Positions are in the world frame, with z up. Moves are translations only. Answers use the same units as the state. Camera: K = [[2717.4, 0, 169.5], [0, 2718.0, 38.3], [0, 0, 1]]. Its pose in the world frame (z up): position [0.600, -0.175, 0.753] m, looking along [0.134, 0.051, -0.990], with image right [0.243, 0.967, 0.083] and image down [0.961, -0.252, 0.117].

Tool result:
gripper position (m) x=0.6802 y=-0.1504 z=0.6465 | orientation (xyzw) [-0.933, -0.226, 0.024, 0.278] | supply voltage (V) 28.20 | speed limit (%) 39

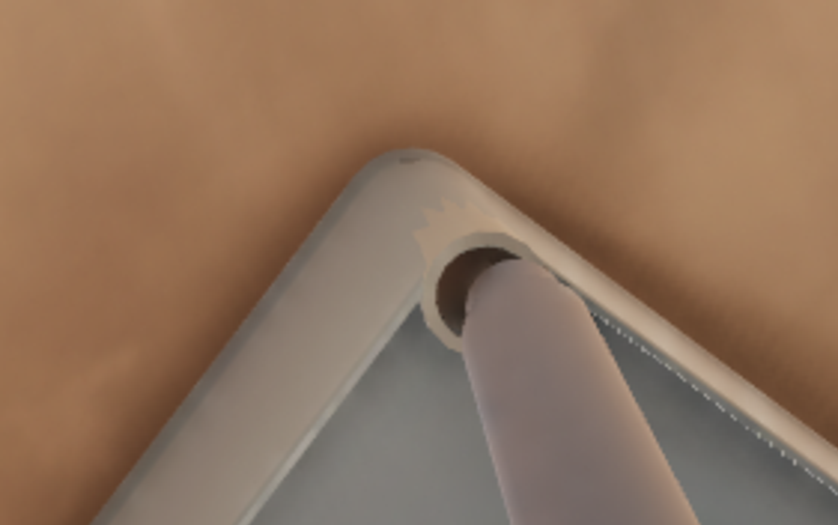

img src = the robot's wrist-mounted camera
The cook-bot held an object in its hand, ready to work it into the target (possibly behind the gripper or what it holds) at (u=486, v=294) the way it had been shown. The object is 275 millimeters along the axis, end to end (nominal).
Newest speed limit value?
39%
